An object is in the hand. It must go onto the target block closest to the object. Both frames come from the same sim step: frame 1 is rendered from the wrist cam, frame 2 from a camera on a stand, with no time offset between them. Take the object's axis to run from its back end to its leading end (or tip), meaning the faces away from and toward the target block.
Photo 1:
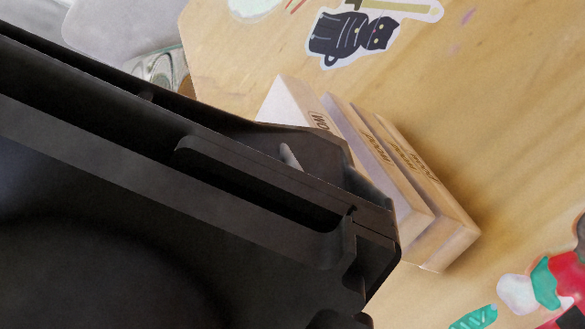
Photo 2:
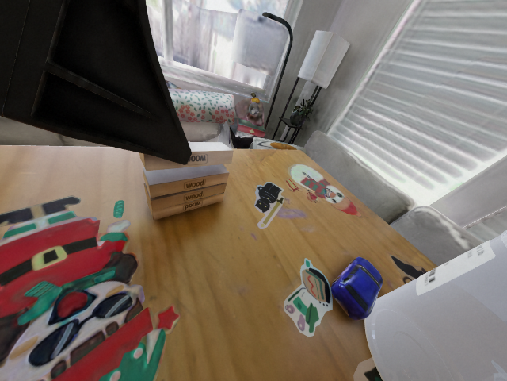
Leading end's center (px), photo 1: (326, 157)
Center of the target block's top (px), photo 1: (344, 164)
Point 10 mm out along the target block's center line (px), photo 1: (327, 156)
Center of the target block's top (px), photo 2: (190, 170)
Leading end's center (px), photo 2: (190, 161)
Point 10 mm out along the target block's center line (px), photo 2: (191, 161)
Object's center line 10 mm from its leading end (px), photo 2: (191, 151)
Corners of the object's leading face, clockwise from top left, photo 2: (139, 158), (220, 154), (231, 163), (146, 171)
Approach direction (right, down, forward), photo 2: [-0.31, 0.72, 0.63]
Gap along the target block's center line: 10.2 mm
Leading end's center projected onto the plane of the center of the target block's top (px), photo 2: (190, 170)
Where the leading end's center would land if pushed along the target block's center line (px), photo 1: (344, 165)
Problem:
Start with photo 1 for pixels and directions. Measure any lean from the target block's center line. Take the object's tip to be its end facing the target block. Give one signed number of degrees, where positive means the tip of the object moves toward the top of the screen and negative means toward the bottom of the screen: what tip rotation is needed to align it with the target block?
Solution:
-9
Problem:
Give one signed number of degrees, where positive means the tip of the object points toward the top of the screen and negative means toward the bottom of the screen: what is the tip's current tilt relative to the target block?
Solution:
9
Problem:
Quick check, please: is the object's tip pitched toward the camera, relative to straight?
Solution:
Yes
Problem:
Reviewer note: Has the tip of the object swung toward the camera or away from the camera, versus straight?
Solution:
The tip has swung 6° toward the camera.
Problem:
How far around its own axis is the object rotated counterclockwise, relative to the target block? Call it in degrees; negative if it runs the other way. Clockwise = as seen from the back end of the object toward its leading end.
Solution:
0
